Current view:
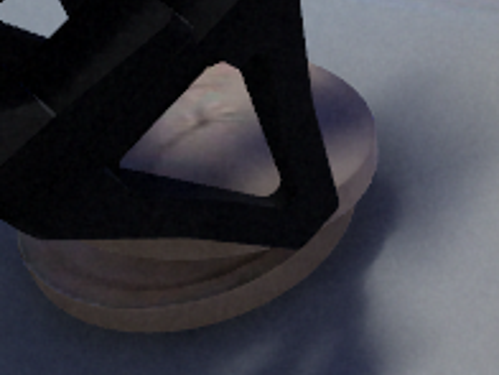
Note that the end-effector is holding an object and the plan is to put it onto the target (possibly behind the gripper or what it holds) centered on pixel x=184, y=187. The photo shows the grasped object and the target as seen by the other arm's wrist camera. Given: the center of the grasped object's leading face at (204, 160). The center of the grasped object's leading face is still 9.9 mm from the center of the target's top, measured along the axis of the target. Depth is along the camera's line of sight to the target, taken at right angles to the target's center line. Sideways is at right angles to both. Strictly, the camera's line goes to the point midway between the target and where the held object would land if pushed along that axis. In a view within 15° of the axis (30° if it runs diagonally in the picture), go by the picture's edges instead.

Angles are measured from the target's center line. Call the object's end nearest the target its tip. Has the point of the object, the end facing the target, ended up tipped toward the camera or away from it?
Toward the camera
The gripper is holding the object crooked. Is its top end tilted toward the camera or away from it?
away
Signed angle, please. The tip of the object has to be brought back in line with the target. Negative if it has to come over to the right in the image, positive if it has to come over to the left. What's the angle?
-13°
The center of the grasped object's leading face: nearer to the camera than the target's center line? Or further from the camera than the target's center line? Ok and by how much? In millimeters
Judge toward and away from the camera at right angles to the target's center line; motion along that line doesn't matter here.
6 mm nearer
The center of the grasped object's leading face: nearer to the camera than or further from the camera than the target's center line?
nearer
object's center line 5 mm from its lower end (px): (201, 142)
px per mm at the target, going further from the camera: 2.7
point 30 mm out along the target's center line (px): (136, 90)
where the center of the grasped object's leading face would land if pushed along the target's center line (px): (218, 191)
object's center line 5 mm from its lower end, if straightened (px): (197, 144)
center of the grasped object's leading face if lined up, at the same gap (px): (169, 157)
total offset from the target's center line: 9 mm
